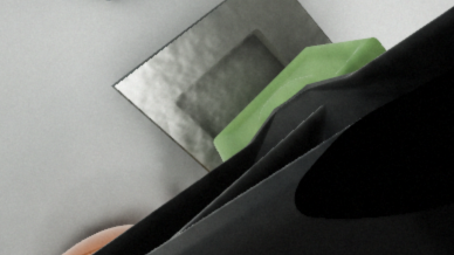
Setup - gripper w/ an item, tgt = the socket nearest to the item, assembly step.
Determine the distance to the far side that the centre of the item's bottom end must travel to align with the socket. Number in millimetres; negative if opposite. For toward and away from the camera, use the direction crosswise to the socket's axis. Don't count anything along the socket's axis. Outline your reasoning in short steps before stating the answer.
Leading end at x=304, y=131, socket at x=255, y=98
Gap along the axis ≈ 37.4 mm
Pushed straight in, it lands at x=274, y=125
Its miss has a component of 22.3 px to the far side
Scale that way ≈ 1.78 px/mm
Offset = 22.3 / 1.78 = 12.5 mm
=> -12.5
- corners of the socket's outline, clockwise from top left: x=172, y=101, x=257, y=26, x=320, y=97, x=253, y=176
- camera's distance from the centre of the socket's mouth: 16.9 cm
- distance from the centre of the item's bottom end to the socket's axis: 17.9 mm
